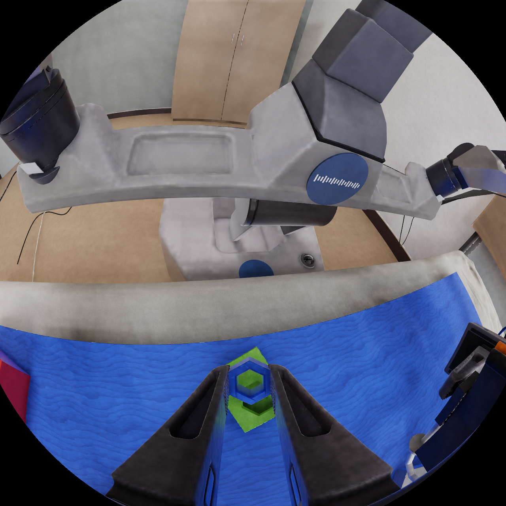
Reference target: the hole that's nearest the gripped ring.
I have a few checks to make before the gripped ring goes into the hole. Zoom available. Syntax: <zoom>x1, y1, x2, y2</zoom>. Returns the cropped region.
<zoom>180, 310, 330, 460</zoom>
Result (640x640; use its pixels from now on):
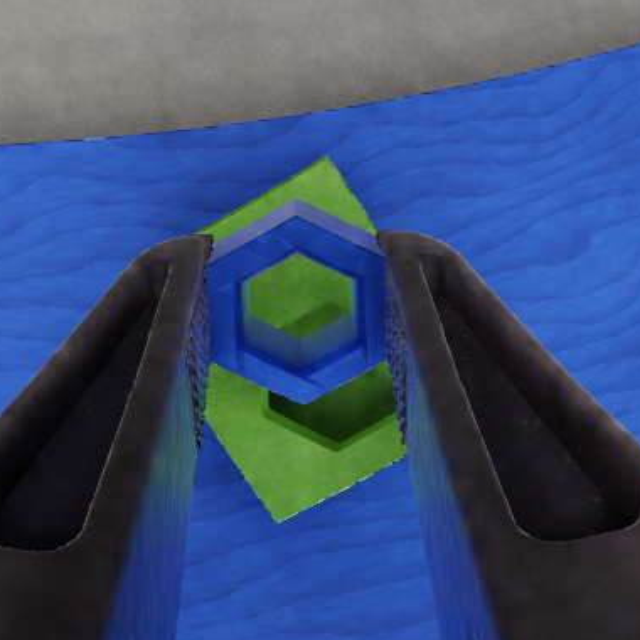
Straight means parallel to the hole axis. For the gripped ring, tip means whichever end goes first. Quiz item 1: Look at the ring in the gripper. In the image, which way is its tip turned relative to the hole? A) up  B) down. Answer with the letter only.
A
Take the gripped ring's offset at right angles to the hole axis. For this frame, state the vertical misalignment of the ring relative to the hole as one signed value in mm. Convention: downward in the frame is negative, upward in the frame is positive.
+16 mm
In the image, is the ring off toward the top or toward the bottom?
Top
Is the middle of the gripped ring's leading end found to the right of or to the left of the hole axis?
left
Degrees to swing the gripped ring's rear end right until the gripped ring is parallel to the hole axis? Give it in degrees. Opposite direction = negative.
-6
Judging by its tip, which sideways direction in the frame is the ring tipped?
Left
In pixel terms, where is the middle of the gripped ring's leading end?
(299,285)
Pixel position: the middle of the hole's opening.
(332,377)
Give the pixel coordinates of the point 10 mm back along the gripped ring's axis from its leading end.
(299,308)
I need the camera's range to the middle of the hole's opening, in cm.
13.7 cm
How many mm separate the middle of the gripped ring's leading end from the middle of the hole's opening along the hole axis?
Hard to tell from nearly end-on: about 18 to 33 mm. A look from the side would settle it.
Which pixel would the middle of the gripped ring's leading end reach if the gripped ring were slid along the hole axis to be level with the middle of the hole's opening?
(320,279)
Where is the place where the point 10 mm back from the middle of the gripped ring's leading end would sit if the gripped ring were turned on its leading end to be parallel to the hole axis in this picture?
(289,288)
